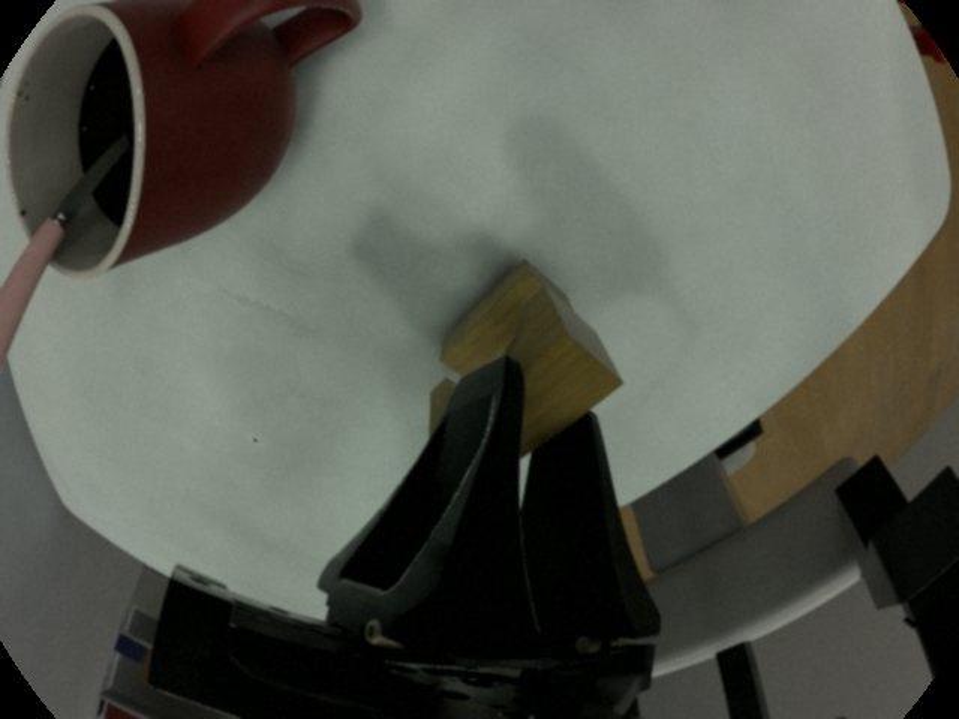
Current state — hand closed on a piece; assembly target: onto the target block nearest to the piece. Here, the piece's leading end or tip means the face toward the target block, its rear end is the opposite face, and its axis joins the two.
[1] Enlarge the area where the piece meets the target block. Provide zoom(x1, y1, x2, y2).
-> zoom(340, 180, 700, 540)
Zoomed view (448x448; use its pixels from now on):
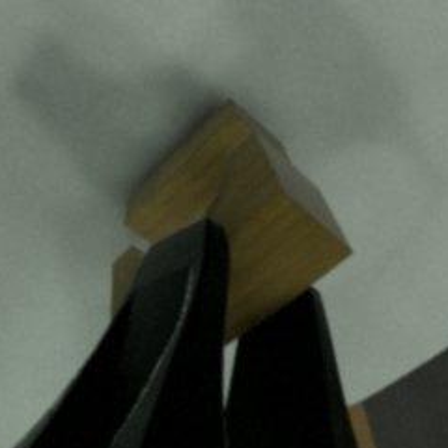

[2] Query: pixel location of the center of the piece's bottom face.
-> [213, 227]

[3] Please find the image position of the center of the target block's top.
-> [205, 195]

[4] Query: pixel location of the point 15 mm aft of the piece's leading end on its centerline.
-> [221, 263]

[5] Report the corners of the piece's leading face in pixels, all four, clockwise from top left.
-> [111, 263], [253, 129], [320, 189], [181, 303]

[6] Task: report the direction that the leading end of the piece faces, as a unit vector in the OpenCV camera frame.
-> [-0.08, -0.61, 0.79]

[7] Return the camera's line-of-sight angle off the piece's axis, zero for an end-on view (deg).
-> 40°

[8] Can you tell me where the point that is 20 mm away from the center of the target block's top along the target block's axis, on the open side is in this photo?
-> [209, 229]

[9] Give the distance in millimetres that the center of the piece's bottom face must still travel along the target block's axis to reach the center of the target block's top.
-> 29 mm

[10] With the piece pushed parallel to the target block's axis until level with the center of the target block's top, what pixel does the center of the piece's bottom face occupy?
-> [206, 176]

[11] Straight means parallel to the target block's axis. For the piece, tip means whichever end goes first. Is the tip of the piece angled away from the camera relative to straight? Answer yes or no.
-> no

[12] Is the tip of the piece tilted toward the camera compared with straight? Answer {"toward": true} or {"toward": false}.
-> {"toward": true}

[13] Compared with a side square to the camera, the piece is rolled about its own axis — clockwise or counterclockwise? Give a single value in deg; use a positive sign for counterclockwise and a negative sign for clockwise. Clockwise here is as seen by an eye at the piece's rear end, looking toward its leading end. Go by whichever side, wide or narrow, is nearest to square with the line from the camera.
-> +35

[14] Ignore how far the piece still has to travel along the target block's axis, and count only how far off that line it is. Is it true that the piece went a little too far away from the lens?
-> No

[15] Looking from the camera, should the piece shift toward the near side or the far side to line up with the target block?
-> Far side

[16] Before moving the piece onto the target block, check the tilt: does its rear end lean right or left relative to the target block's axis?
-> Right

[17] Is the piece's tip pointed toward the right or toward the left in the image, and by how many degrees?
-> Toward the left, 3°
